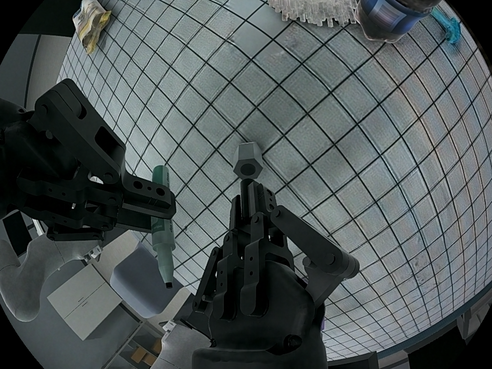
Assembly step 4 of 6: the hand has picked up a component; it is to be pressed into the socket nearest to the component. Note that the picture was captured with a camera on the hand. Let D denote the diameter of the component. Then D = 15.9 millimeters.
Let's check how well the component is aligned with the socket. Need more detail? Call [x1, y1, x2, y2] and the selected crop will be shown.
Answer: [200, 150, 300, 250]
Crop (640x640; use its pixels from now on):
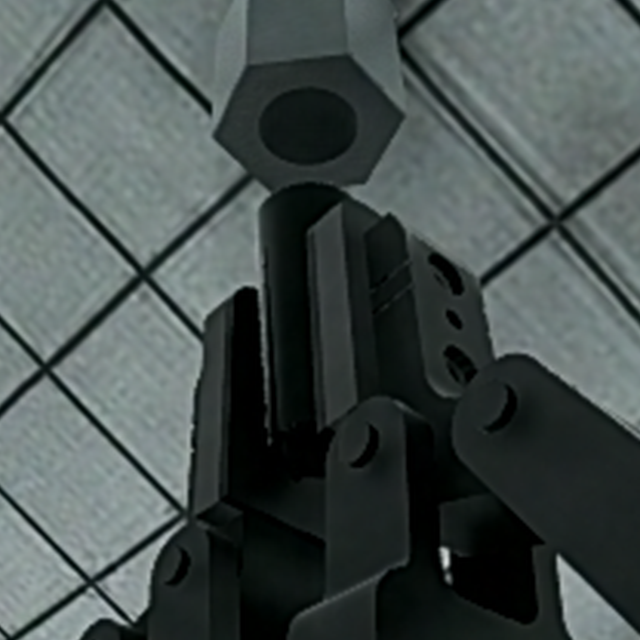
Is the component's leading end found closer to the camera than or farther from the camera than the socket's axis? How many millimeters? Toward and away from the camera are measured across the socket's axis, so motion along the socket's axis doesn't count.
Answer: 2 mm closer
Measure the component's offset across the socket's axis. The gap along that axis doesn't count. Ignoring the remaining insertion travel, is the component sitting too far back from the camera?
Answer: No.
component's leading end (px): [308, 219]
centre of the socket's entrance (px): [308, 127]
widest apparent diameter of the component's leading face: 107 px
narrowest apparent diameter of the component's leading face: 77 px
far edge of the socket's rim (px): [309, 165]
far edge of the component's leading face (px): [309, 257]
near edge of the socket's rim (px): [307, 87]
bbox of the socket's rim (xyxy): [258, 87, 358, 165]
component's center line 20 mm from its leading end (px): [315, 321]
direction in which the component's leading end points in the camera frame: [-0.04, -0.69, 0.72]
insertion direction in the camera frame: [-0.01, -0.69, 0.73]
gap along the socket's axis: 25 mm
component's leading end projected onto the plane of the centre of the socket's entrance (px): [305, 116]
